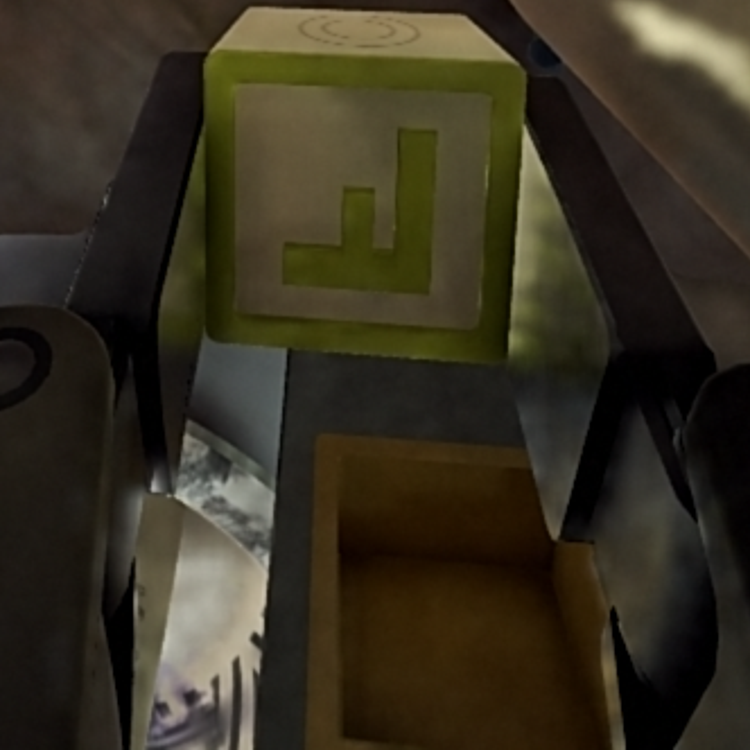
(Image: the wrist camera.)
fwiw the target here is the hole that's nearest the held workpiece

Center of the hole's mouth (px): (470, 582)
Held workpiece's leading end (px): (350, 275)
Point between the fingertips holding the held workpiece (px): (350, 138)

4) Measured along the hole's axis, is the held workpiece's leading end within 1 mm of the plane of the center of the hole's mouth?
No
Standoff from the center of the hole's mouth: 31 mm
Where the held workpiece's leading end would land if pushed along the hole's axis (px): (340, 486)

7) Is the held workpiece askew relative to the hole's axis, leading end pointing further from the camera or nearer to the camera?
Nearer

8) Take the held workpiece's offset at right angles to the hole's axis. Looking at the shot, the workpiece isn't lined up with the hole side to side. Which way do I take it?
Right

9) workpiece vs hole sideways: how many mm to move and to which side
16 mm, right

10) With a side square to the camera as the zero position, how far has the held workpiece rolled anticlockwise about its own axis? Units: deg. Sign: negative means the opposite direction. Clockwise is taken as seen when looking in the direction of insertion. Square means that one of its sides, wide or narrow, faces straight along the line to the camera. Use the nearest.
2

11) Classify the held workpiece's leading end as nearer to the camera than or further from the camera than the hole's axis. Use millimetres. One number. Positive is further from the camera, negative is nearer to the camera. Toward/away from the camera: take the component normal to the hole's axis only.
8

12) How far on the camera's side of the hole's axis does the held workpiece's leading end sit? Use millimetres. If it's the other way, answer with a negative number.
-8

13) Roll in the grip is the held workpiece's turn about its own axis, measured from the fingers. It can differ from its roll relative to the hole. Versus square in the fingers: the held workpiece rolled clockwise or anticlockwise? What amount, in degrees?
Clockwise, 2°
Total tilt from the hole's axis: 7°
